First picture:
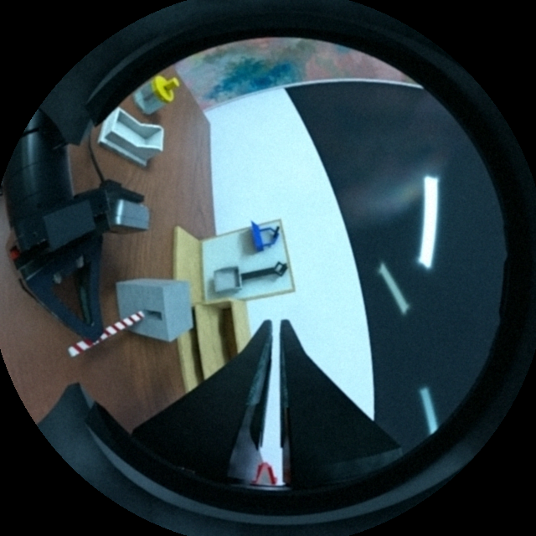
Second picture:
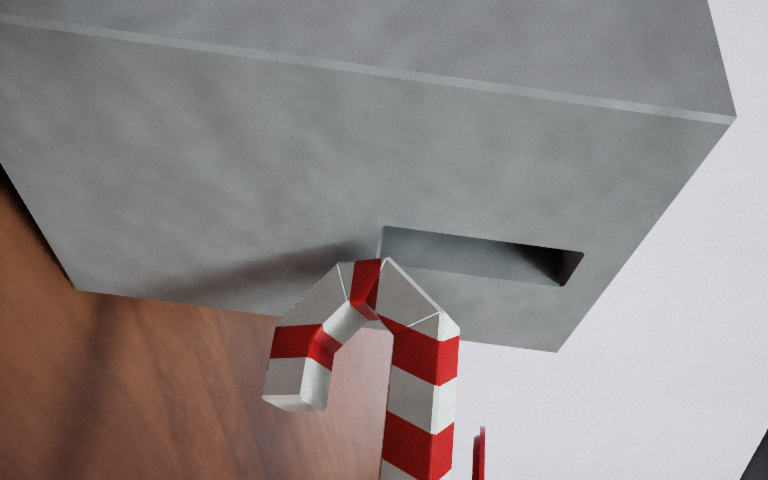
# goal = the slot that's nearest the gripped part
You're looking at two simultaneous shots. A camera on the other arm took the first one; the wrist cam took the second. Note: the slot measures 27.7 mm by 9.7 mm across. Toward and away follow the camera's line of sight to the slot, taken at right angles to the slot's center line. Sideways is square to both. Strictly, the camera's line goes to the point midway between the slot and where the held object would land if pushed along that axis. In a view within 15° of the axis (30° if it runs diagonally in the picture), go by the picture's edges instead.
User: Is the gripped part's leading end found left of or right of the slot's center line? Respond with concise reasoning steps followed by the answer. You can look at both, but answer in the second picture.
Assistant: Leading end at (372, 268), slot at (476, 257)
Gap along the axis ≈ 3.1 mm
Pushed straight in, it lands at (374, 249)
Its miss has a component of 102.3 px left
Scale that way ≈ 7.14 px/mm
Offset = 102.3 / 7.14 = 14.3 mm
Final answer: Left
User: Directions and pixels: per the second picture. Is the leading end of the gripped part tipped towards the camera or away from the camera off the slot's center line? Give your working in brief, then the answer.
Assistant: If it were straight, the gripped part would be seen about 59° from end-on
It's seen about 65° from end-on
Its tail end leans 65 - 59 = 6° away from the camera, so its leading end points towards the camera
Final answer: Towards
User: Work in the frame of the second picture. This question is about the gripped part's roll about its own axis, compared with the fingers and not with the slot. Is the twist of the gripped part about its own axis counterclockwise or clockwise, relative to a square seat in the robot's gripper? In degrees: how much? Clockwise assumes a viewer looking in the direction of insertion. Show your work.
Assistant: Across its leading end, its midline runs from (338, 271) to (407, 264)
Square in the fingers, that would run from (333, 263) to (410, 272)
So it's rolled about 28° counterclockwise
Final answer: 28 deg counterclockwise
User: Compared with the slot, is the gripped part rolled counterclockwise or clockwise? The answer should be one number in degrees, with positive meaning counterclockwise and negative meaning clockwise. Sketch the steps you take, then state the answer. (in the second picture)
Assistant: Across its leading end, its midline runs from (338, 271) to (407, 264)
Matched to the slot, that would run from (333, 263) to (410, 273)
So it's rolled about 29° counterclockwise
Final answer: 29
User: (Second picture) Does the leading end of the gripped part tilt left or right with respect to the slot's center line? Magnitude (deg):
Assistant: 0 deg
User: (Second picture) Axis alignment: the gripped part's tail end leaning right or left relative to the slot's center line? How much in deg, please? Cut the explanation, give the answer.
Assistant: 0 deg
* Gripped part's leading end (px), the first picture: (142, 315)
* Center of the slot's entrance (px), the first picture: (152, 314)
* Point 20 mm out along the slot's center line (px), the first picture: (139, 319)
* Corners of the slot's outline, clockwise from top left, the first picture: (143, 309), (161, 312), (162, 321), (144, 317)
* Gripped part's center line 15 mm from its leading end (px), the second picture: (358, 373)
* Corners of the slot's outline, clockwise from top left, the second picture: (381, 224), (586, 252), (563, 287), (375, 262)
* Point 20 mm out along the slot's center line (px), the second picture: (472, 394)
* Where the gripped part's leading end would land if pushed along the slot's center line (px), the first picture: (143, 314)
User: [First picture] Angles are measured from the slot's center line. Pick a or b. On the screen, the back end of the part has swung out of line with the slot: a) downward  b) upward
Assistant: a
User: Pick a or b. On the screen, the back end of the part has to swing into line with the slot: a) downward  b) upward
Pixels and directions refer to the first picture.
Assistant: b
